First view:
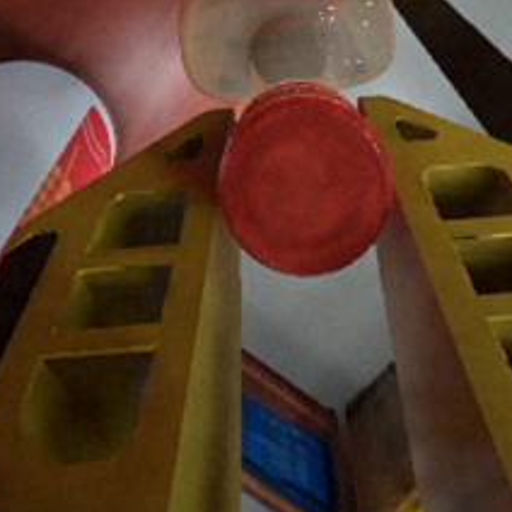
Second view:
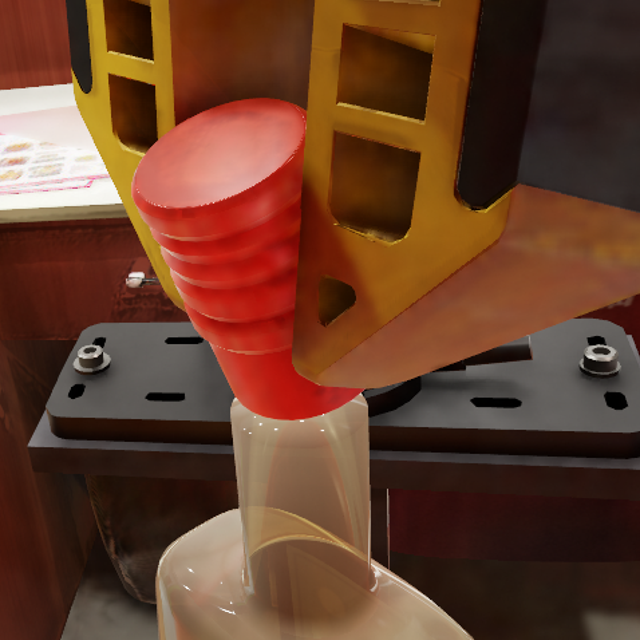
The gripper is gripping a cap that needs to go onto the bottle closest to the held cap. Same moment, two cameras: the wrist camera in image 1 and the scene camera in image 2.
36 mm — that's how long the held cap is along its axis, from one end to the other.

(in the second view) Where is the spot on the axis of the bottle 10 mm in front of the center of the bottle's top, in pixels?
(294, 347)
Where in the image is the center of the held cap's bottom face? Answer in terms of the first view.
(298, 135)
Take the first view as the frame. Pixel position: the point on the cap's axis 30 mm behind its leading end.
(303, 174)
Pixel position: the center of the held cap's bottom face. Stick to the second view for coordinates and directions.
(305, 364)
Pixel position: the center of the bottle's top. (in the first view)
(295, 110)
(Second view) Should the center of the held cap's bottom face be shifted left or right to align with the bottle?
Left
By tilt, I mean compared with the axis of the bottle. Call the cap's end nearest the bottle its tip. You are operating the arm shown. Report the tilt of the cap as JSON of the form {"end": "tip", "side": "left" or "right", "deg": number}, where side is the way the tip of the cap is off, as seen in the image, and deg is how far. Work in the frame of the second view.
{"end": "tip", "side": "right", "deg": 13.5}
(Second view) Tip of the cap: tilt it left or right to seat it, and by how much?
Left by 13.5°
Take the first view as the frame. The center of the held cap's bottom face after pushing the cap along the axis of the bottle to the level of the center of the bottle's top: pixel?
(296, 119)
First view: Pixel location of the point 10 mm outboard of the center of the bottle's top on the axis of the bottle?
(298, 135)
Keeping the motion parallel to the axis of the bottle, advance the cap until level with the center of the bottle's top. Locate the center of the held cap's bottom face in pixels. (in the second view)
(307, 403)
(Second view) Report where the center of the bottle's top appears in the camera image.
(297, 408)
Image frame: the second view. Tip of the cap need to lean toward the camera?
Yes
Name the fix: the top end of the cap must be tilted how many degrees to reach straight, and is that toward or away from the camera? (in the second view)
12.2 degrees away from the camera
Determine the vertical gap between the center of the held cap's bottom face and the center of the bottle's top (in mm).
6.3 mm
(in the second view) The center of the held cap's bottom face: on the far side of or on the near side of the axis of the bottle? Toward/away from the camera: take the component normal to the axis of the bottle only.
Far side
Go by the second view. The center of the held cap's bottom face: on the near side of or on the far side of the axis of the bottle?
Far side
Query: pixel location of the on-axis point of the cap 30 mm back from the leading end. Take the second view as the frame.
(235, 194)
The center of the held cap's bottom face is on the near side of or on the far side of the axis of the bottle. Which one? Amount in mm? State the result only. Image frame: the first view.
Far side, 1.9 mm
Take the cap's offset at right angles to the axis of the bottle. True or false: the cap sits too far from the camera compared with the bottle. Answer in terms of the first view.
True
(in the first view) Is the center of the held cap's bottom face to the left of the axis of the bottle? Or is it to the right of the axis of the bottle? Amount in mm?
Right, 0.1 mm
